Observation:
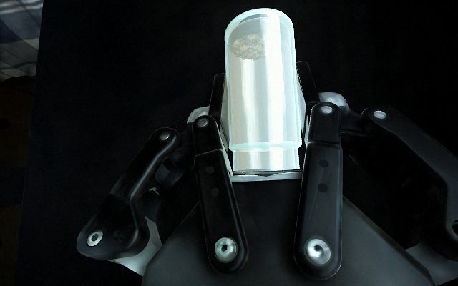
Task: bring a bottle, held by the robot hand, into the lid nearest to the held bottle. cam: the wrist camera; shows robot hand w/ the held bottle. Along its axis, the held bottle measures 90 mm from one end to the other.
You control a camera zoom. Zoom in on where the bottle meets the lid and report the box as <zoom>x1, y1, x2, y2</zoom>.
<zoom>180, 0, 410, 230</zoom>
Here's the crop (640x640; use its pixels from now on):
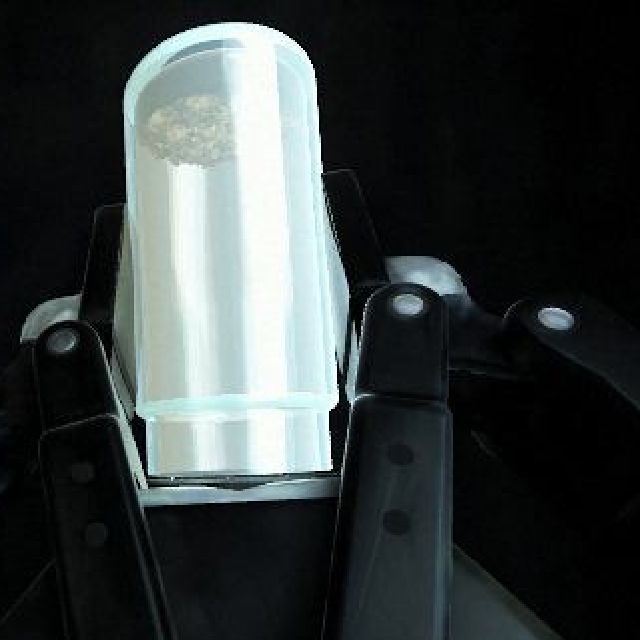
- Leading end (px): [237, 472]
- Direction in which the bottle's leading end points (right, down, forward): [0.04, 0.99, -0.09]

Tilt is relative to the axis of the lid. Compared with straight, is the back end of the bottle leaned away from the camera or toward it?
Toward the camera

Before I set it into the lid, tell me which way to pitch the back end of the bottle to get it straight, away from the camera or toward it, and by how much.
Away from the camera by 2°
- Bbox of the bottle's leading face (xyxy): [147, 467, 331, 477]
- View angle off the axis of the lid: 89 degrees
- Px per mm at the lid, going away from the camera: 0.1
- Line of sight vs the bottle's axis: 88 degrees
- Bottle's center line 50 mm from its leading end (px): [224, 245]
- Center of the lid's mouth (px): [246, 476]
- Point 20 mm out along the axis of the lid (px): [240, 385]
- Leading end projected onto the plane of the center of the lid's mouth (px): [237, 477]

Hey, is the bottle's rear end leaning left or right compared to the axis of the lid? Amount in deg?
0 degrees
